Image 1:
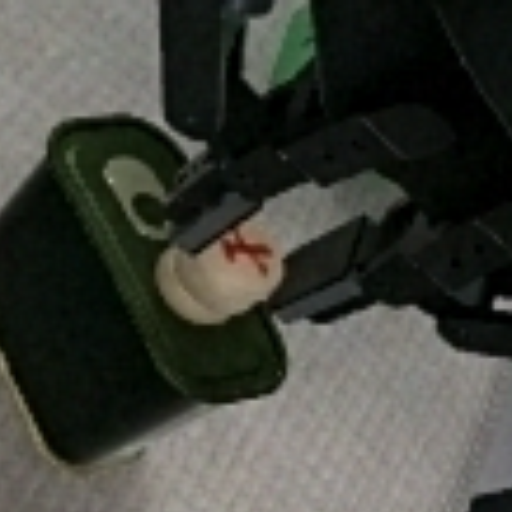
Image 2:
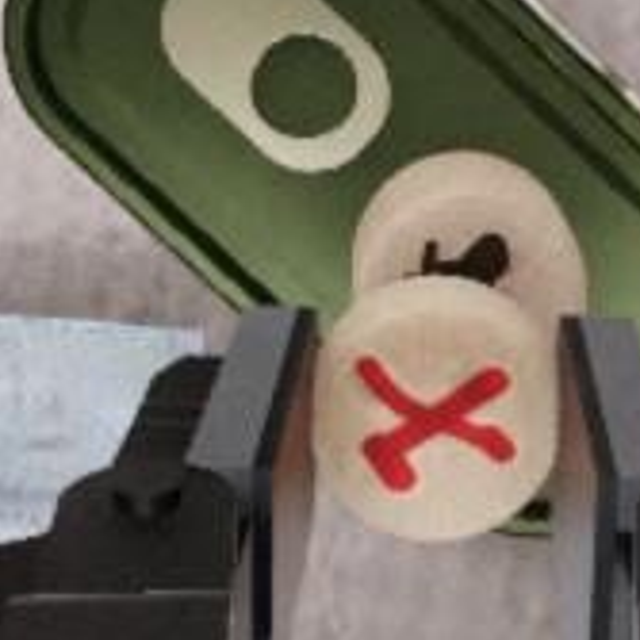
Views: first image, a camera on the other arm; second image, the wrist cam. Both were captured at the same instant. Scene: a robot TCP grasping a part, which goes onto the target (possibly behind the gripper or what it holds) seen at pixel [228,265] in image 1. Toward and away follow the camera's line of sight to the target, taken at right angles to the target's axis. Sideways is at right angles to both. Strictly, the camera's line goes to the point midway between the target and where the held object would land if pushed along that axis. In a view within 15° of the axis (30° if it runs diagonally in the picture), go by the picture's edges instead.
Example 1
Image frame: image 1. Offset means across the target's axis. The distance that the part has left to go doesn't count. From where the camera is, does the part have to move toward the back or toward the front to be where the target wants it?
back
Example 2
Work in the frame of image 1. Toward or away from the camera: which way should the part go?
Away from the camera
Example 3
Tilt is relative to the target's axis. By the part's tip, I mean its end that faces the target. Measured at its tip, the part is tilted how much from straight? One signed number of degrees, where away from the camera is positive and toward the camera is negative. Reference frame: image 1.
+4.3°
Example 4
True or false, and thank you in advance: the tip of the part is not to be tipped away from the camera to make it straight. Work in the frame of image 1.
True
